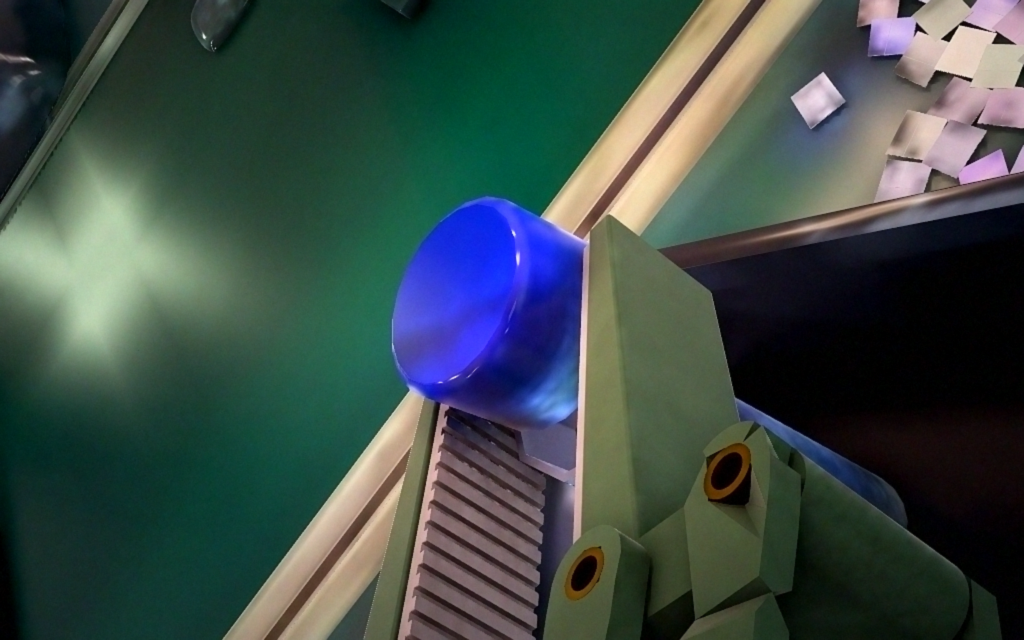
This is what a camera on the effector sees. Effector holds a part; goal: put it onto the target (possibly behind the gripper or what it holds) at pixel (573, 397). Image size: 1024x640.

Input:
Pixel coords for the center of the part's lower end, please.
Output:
(546, 334)

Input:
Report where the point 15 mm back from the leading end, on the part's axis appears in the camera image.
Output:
(481, 306)

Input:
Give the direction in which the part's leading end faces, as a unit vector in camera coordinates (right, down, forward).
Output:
[0.73, 0.32, 0.61]

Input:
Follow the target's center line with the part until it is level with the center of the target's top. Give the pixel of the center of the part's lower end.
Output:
(561, 342)

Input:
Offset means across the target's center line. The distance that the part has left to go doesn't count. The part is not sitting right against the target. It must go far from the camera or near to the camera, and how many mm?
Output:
Near to the camera, by 8 mm.

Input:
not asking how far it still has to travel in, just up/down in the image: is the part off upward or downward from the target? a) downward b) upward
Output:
b

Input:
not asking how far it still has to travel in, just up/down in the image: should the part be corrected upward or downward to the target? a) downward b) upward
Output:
a

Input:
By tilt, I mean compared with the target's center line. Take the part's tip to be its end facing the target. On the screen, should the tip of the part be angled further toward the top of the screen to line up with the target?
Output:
No

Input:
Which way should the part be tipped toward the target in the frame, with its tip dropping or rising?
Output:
dropping

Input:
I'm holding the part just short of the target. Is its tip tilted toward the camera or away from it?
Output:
Toward the camera.

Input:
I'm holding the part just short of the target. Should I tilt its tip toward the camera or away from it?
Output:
Away from the camera.

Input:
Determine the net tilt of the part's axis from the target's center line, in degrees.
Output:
6
